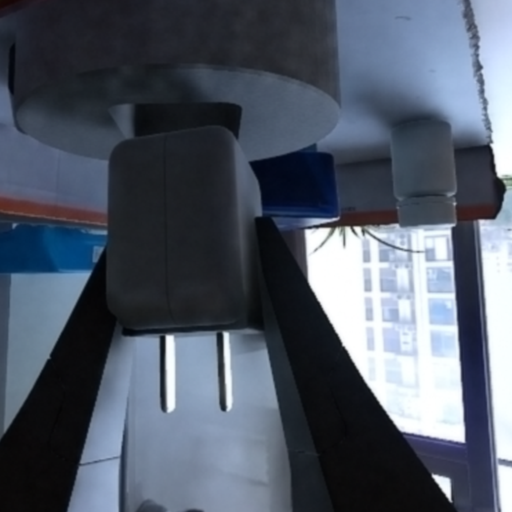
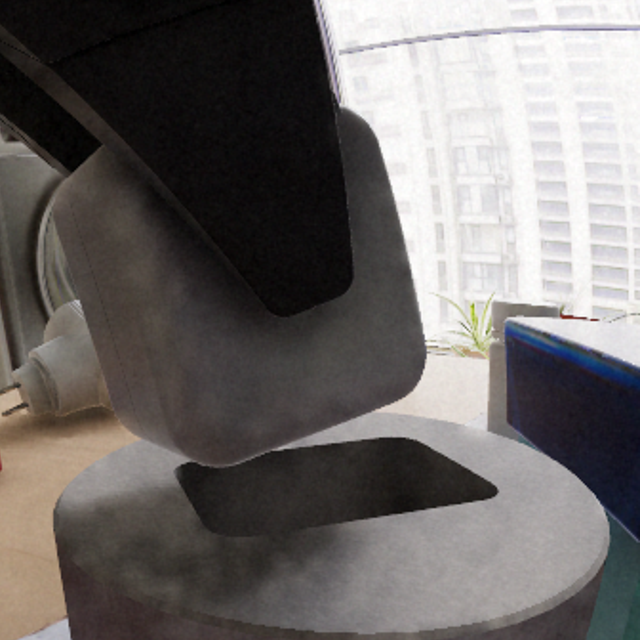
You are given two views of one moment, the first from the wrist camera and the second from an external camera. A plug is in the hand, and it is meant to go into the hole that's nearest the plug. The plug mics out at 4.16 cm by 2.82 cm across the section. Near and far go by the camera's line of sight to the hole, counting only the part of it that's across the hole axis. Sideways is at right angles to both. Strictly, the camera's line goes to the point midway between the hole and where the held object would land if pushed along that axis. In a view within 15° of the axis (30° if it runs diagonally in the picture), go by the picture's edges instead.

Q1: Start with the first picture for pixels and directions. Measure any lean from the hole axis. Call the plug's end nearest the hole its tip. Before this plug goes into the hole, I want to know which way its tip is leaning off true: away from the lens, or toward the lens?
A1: Away from the lens

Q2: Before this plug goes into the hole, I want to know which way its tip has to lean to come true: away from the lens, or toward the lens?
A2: Toward the lens

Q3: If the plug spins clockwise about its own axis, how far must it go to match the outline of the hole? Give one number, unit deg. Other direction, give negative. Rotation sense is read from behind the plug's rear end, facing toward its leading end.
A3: 14

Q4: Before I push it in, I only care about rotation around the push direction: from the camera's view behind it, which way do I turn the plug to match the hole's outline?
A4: Clockwise

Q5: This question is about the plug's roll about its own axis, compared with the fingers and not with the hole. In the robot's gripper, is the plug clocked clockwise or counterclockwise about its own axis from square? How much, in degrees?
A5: 15 degrees counterclockwise

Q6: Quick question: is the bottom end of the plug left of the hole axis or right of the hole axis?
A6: right

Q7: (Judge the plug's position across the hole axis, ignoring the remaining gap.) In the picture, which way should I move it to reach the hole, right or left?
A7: left

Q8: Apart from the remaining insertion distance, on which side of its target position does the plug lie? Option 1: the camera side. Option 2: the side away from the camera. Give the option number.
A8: 1

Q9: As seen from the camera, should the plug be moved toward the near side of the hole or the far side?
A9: far

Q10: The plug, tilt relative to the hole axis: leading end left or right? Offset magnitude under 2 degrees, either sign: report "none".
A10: none
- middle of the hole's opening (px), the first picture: (180, 132)
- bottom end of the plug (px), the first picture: (191, 156)
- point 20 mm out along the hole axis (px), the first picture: (181, 207)
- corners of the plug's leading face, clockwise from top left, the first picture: (112, 135), (225, 117), (255, 173), (167, 185)
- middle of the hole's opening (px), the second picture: (332, 477)
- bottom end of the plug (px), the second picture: (279, 420)
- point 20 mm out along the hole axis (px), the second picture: (328, 338)
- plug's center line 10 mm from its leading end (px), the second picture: (264, 352)
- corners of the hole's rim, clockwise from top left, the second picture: (168, 464), (406, 434), (512, 495), (213, 542)
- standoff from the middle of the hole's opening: 8.4 mm
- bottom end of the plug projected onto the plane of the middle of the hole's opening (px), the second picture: (281, 476)
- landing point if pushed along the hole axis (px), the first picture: (191, 123)

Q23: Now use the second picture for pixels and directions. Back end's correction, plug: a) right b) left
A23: a

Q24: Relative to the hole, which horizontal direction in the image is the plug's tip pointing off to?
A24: Right
